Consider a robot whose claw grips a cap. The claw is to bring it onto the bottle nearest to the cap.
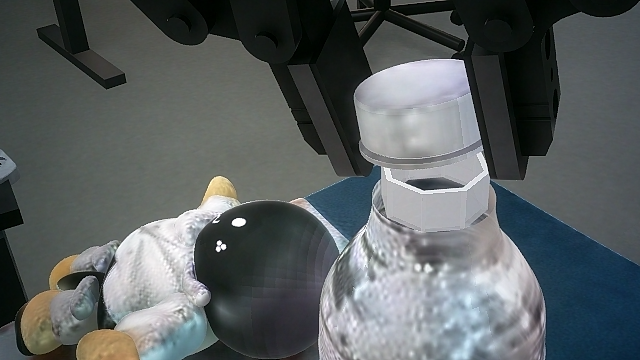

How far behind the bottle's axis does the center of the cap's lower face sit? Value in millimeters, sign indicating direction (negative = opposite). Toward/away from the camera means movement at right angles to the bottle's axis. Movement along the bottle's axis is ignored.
-1.3

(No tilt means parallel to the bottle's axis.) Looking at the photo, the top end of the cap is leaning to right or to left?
left

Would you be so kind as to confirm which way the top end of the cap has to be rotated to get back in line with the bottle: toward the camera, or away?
Toward
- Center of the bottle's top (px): [434, 164]
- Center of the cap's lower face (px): [427, 138]
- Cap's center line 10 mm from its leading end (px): [421, 97]
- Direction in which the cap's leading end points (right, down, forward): [0.19, 0.88, 0.44]
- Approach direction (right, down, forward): [0.06, 0.84, 0.54]
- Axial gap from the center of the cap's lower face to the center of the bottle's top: 7.7 mm
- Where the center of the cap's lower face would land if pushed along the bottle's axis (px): [427, 167]
